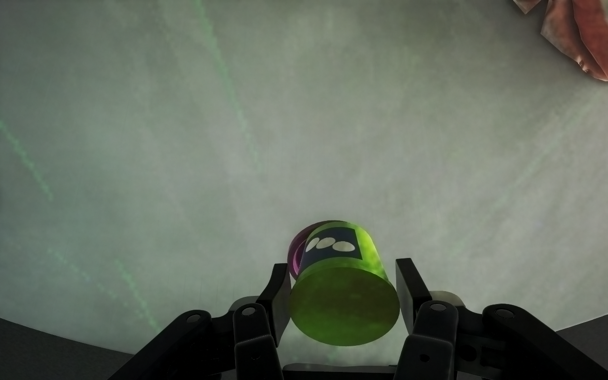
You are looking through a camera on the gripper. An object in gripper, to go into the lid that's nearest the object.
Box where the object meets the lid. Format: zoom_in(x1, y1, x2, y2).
zoom_in(250, 140, 430, 320)
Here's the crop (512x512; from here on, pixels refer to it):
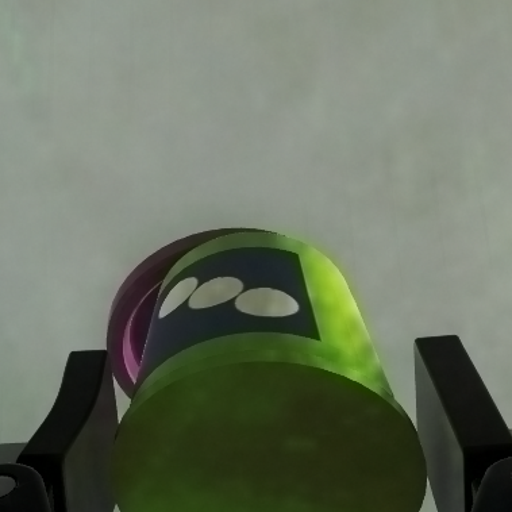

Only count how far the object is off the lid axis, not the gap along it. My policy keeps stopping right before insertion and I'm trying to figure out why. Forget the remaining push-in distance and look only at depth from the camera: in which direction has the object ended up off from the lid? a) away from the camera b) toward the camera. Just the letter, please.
b

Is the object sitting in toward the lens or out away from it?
in

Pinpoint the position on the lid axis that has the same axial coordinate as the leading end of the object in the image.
(231, 352)

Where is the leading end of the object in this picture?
(253, 307)

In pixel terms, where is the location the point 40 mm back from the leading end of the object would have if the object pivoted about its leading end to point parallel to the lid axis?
(276, 459)

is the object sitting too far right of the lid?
yes

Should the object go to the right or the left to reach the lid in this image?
The left

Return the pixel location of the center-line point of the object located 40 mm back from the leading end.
(253, 453)

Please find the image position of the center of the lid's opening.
(230, 345)

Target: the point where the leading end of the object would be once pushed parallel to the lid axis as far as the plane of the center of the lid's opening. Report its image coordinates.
(252, 300)

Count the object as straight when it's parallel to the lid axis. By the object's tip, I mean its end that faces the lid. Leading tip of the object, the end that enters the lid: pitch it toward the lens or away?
Toward the lens

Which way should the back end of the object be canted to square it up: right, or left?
It should be canted right.

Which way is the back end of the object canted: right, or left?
It's canted left.

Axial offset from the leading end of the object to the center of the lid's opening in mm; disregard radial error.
2.3 mm

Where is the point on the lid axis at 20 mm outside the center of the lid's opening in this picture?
(237, 414)
